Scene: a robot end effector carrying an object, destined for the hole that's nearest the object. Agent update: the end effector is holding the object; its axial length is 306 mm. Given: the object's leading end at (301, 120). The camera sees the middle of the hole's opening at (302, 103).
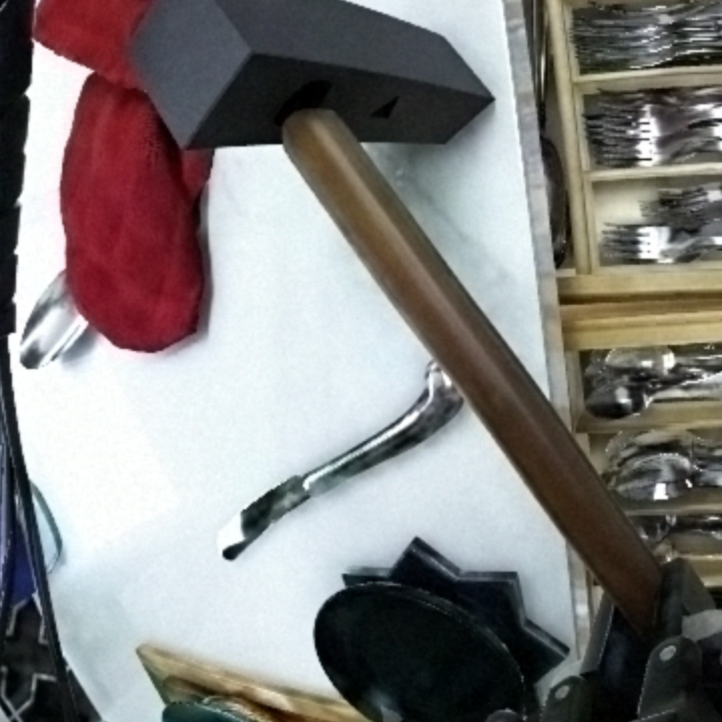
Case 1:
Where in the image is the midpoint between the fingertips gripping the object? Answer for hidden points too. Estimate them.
(657, 597)
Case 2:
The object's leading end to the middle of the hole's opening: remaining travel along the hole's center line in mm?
2.6 mm
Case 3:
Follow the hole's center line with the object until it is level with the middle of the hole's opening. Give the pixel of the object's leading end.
(296, 113)
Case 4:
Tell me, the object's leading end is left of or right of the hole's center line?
left
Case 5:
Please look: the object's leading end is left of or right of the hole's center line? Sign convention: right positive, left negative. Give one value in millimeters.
-2.8
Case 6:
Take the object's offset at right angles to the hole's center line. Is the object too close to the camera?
No.
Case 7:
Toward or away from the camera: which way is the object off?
Away from the camera
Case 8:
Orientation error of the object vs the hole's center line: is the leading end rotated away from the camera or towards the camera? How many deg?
1° towards
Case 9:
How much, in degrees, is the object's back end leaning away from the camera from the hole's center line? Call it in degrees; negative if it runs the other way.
1
